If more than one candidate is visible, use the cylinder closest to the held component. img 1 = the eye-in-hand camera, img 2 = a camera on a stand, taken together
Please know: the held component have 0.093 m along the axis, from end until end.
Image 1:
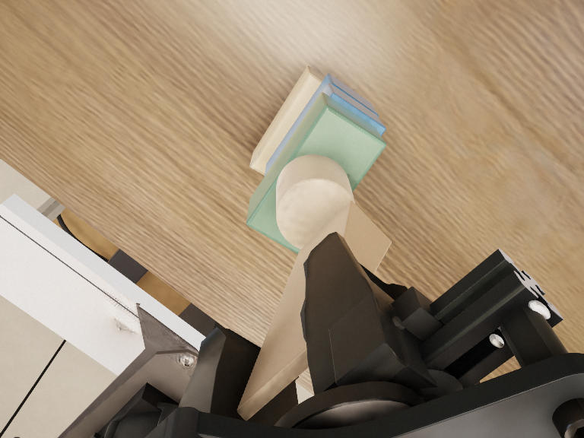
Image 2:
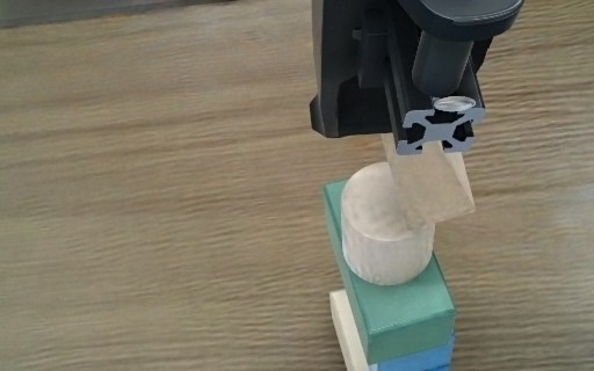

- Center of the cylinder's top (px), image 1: (316, 217)
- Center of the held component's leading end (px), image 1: (343, 244)
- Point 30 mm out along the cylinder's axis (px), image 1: (321, 253)
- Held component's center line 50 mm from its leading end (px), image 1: (316, 296)
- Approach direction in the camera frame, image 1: [-0.01, -0.38, 0.92]
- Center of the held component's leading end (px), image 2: (430, 183)
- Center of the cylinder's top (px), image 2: (388, 198)
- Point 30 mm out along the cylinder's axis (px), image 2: (391, 139)
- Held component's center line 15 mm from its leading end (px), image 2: (420, 159)
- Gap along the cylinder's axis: 5.9 mm
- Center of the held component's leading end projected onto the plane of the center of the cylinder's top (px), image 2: (429, 193)
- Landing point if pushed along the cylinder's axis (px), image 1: (341, 237)
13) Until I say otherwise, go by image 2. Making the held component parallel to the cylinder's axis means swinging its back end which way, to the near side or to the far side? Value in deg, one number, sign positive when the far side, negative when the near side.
7
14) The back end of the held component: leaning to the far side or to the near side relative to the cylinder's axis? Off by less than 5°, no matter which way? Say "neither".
Near side
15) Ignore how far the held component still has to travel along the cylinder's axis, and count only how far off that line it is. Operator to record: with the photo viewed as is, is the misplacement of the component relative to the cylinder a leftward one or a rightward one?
Rightward
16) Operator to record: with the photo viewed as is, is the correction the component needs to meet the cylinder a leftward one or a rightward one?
Leftward
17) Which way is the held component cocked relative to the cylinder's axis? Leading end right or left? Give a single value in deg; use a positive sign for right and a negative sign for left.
14
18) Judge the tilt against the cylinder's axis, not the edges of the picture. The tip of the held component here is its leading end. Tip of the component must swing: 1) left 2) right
1
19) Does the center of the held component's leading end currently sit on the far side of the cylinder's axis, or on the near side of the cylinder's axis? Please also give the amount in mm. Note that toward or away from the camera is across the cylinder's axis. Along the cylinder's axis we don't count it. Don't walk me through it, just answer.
Far side, 2.9 mm
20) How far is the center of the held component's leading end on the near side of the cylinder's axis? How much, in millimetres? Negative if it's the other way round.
-2.9
